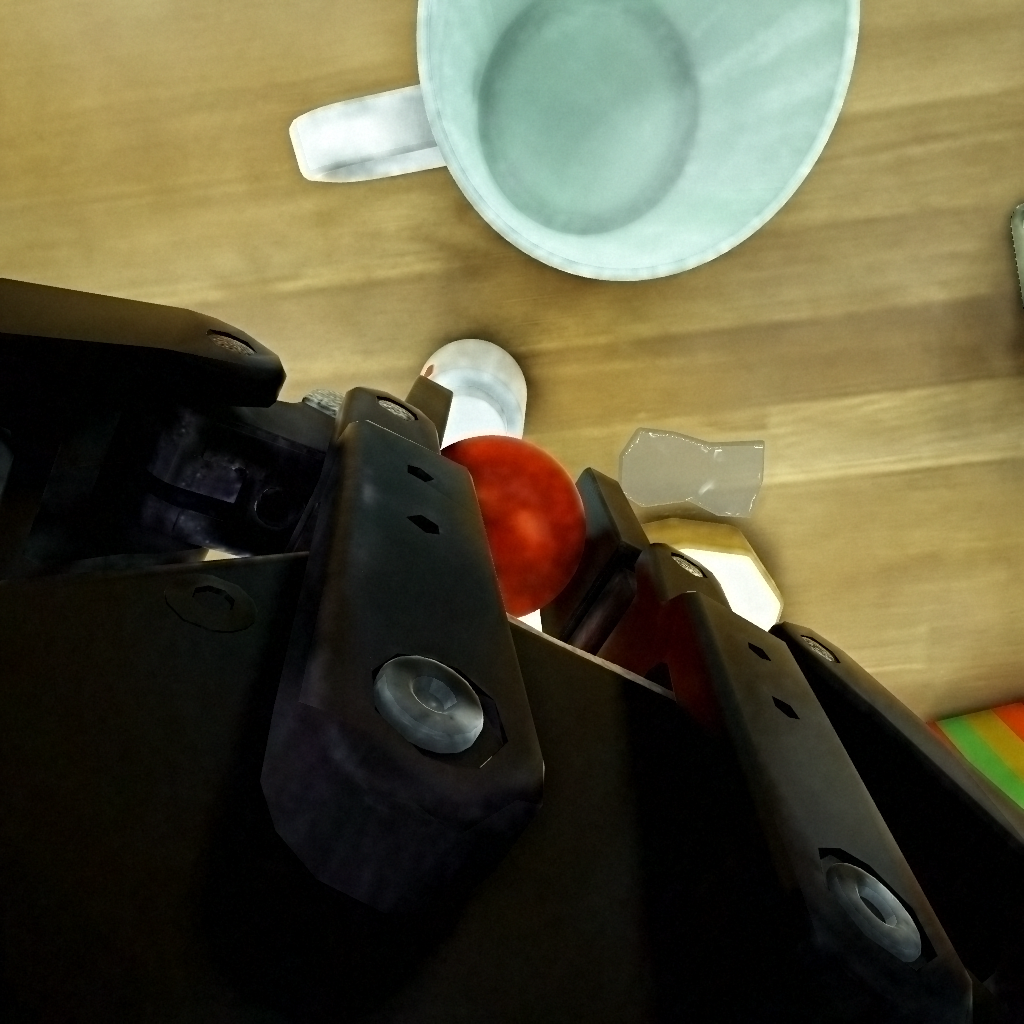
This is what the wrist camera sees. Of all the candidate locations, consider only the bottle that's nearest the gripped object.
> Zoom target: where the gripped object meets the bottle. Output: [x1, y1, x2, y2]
[260, 260, 690, 690]
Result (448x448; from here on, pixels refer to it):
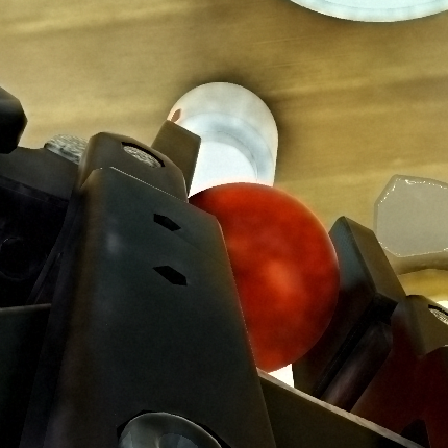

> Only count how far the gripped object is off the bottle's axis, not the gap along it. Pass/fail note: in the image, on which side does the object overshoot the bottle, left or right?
Right

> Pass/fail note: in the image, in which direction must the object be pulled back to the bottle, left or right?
Left

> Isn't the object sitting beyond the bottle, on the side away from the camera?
No

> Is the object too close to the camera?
Yes.

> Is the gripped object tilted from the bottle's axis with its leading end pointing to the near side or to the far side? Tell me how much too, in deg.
5.4° to the far side

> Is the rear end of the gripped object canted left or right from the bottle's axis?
Right

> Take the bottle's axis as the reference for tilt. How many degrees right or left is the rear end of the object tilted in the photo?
2.6° right.
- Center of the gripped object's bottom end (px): (241, 275)
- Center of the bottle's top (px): (211, 186)
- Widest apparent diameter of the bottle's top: 93 px
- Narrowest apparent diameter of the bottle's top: 87 px
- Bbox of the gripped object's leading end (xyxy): [144, 181, 336, 363]
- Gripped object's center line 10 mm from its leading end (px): (243, 297)
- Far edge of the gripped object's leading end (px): (229, 362)
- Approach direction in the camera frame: [-0.01, -0.38, 0.93]
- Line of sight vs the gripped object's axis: 18.3°
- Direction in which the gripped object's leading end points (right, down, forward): [-0.07, -0.30, 0.95]
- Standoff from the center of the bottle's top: 65.0 mm
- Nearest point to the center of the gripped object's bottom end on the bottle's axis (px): (187, 301)
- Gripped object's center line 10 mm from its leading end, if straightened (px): (239, 303)
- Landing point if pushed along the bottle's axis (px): (246, 167)
